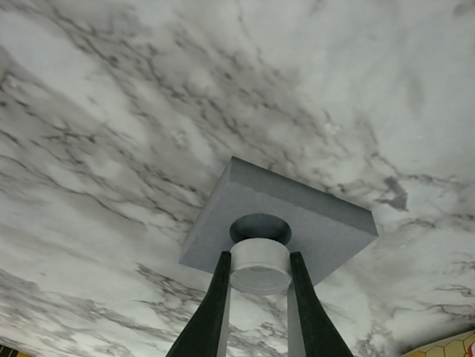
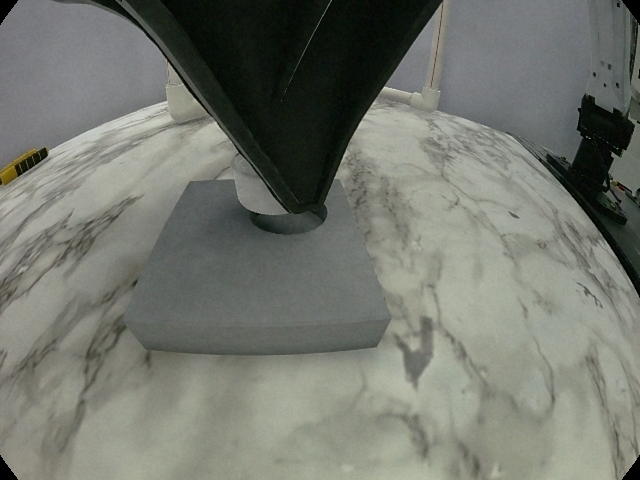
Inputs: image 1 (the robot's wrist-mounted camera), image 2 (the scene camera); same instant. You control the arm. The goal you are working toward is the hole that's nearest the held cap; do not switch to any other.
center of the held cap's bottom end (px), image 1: (259, 253)
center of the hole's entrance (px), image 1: (260, 233)
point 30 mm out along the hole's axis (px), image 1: (258, 288)
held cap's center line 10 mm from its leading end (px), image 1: (259, 272)
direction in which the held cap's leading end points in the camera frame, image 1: [0.06, -0.73, 0.68]
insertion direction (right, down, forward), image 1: [0.07, -0.68, 0.73]
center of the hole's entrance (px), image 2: (287, 209)
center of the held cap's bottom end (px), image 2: (277, 192)
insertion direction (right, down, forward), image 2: [-0.08, 0.77, 0.63]
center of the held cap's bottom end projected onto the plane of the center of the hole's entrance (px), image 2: (278, 212)
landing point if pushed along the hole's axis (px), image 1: (260, 239)

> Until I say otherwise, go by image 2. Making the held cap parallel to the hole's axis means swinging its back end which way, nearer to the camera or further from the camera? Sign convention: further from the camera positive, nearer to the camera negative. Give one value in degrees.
+2

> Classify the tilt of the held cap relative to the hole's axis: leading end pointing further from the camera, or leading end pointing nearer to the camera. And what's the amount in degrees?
2° further

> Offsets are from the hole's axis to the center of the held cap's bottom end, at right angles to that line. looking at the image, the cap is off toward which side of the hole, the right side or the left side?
the left side

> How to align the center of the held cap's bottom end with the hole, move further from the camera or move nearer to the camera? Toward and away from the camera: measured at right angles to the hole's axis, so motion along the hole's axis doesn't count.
further

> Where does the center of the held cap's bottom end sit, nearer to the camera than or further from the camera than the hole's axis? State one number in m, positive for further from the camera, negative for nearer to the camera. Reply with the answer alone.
-0.0019
